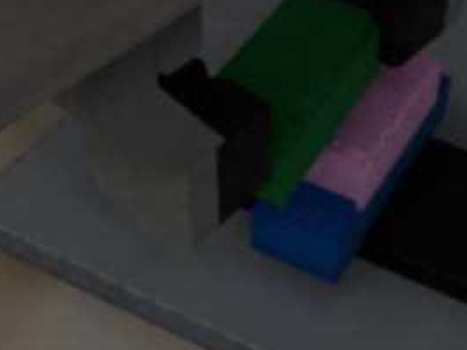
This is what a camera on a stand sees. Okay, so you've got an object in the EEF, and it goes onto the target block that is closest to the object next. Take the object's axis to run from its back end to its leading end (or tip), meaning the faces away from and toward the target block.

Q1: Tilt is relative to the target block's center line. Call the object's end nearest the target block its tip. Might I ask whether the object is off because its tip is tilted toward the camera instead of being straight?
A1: No
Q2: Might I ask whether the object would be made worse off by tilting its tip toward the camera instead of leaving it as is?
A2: No
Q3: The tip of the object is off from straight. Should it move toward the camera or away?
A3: toward
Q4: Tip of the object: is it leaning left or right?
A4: Right.
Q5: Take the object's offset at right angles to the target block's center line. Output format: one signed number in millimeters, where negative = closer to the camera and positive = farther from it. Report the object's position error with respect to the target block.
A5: -15.6
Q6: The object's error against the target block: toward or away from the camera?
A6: Toward
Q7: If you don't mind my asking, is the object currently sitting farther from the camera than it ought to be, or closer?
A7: closer
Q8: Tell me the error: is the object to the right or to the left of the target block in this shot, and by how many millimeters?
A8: To the left, 11.9 millimeters
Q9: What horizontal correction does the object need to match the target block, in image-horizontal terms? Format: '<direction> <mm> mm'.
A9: right 11.9 mm
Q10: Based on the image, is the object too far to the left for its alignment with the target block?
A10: Yes
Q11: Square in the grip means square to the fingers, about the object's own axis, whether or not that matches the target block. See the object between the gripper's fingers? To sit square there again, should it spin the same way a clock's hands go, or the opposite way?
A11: It should spin the same way as a clock's hands, by 12.3°.
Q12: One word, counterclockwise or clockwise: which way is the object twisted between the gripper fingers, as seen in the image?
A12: counterclockwise
